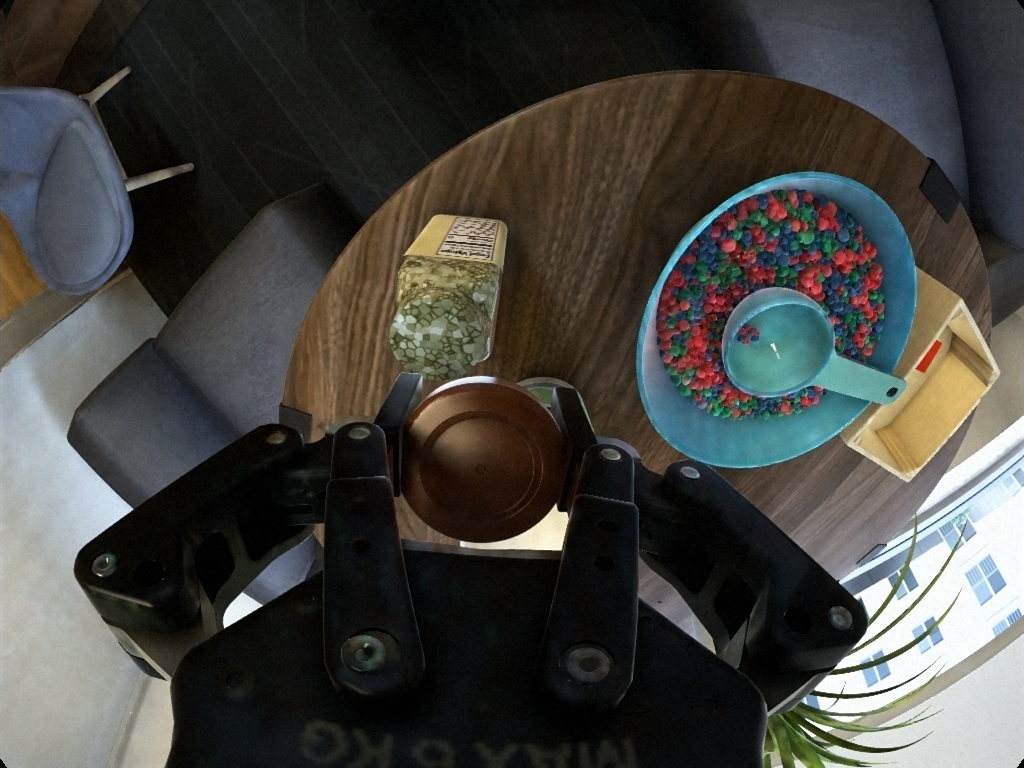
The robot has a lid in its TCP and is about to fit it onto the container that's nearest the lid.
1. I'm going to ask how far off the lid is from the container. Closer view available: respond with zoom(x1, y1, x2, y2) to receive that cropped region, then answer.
zoom(360, 250, 690, 580)
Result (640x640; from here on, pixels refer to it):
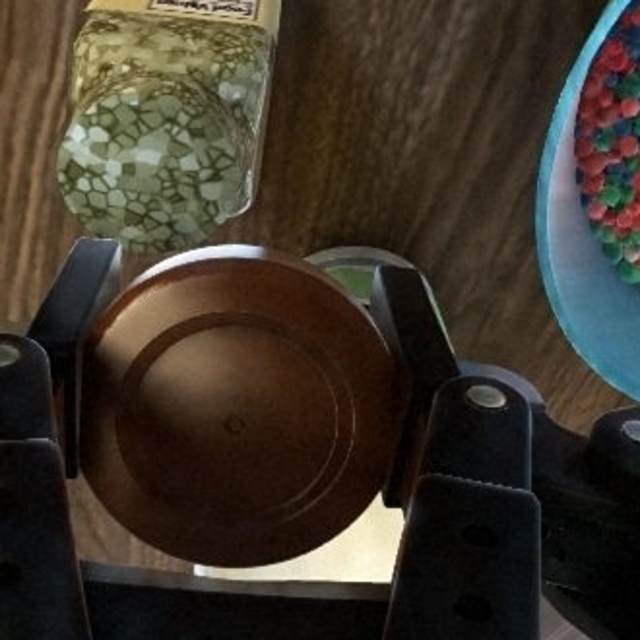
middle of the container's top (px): (144, 182)
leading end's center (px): (237, 398)
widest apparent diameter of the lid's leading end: 308 px
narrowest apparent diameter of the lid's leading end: 288 px
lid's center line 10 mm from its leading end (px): (234, 422)
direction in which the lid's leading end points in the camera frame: [-0.04, -0.16, 0.99]
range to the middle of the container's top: 15.6 cm
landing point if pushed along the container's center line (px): (255, 223)
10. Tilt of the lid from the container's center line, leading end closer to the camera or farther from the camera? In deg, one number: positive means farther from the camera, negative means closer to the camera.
26
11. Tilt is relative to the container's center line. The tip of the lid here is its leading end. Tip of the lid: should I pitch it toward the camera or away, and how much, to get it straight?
Toward, 26°
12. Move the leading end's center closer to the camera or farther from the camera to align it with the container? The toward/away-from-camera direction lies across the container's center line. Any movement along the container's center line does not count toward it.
closer
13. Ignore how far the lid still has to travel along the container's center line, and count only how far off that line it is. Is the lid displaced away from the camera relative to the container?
Yes
